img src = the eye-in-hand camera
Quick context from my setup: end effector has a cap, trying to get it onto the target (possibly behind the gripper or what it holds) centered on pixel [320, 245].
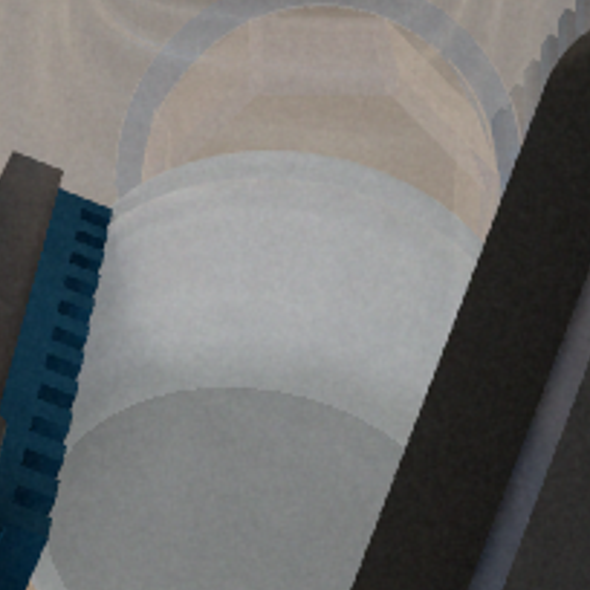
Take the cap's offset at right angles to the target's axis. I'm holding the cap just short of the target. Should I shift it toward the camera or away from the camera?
I should shift it toward the camera.
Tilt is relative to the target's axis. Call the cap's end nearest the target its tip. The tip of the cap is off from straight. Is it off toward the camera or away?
toward
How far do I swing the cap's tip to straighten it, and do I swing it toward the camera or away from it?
17.2°, away from the camera
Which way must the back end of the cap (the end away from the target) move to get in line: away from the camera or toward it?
Toward it
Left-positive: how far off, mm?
2.6 mm
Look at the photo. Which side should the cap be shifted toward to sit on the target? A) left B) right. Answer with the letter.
B
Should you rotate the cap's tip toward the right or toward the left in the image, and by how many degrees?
Toward the left, 8.8°
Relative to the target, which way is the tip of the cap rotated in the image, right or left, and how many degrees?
Right, 8.8 degrees
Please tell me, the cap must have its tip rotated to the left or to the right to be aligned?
To the left.
